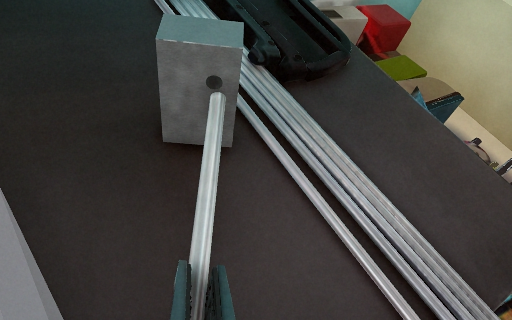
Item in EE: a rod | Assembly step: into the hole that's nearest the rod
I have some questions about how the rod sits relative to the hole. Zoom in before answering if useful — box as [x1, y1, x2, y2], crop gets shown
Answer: [170, 50, 270, 150]
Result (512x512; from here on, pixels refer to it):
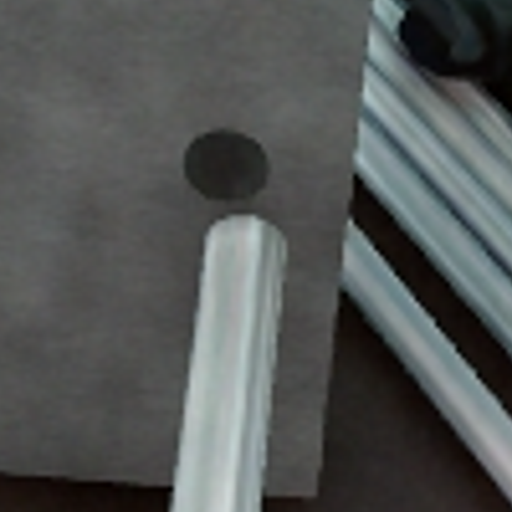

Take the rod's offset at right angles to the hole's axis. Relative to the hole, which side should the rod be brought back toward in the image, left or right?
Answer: Left

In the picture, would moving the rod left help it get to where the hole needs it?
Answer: Yes

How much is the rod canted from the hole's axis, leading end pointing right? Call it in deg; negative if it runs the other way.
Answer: 0.8

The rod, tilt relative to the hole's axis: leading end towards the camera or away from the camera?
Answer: towards

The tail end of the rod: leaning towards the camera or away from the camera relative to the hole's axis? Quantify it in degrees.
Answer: 7.9° away
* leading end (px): (246, 243)
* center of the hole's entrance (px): (226, 166)
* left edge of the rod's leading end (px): (206, 238)
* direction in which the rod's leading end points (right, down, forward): [0.03, -0.82, 0.57]
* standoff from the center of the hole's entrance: 17.1 mm
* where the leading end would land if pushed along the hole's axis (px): (252, 172)
